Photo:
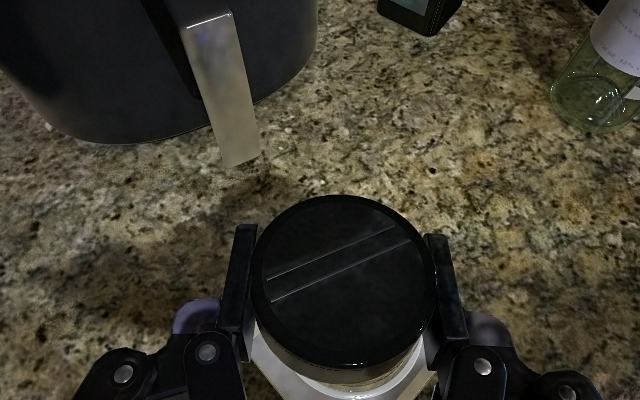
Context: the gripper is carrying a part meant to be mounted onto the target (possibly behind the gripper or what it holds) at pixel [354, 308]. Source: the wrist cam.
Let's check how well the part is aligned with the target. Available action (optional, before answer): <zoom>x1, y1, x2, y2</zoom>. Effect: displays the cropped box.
<zoom>180, 100, 480, 400</zoom>
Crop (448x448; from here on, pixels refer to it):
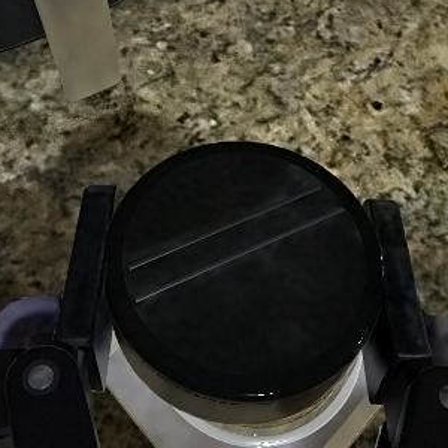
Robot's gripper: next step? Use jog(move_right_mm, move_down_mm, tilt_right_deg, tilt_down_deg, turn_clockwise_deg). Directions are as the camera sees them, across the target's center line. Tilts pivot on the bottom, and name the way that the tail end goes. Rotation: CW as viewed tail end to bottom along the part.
jog(6.0, 1.2, -1, 7, 0)
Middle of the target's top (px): [260, 312]
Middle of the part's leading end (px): [237, 292]
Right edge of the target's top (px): [364, 312]
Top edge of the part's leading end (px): [233, 185]
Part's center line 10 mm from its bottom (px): [240, 272]
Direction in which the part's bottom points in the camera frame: [-0.03, 0.58, 0.81]
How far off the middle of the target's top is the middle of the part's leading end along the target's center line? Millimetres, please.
Hard to tell when looking along the axis: roughly 0 to 17 mm. A look from the side would help.
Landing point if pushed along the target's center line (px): [234, 306]
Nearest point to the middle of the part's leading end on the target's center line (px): [265, 297]
